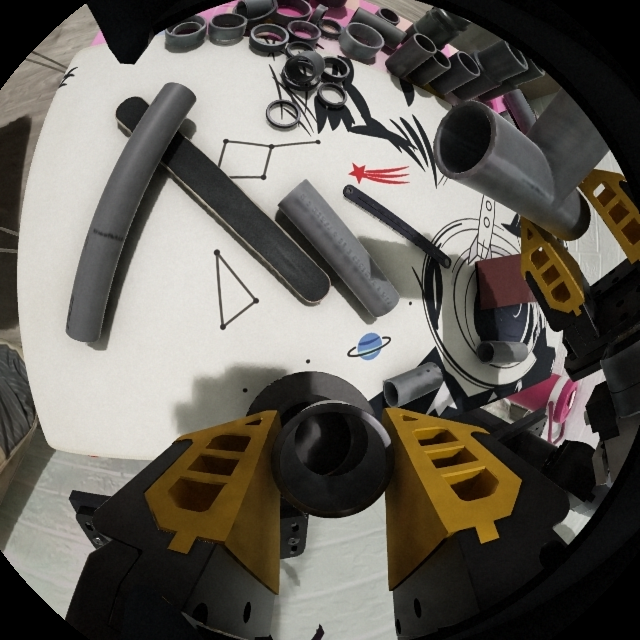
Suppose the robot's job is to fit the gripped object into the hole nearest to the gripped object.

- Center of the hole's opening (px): [309, 436]
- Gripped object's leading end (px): [331, 442]
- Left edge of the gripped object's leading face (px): [288, 441]
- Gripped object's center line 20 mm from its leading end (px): [332, 452]
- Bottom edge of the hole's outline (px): [309, 479]
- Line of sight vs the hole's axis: 6°
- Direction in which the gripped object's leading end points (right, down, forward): [0.02, 0.27, 0.96]
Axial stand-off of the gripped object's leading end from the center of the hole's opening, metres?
Hard to tell from nearly end-on: probably 0.000 to 0.012 m. A side view would settle it.
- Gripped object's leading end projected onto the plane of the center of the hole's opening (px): [331, 443]
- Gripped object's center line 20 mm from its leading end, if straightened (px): [332, 438]
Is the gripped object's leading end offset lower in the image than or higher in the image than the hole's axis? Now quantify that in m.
0.003 m lower
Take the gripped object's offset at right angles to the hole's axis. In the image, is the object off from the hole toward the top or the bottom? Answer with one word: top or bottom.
bottom
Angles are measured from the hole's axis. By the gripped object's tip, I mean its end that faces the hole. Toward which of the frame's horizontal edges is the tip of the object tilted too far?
Toward the top edge
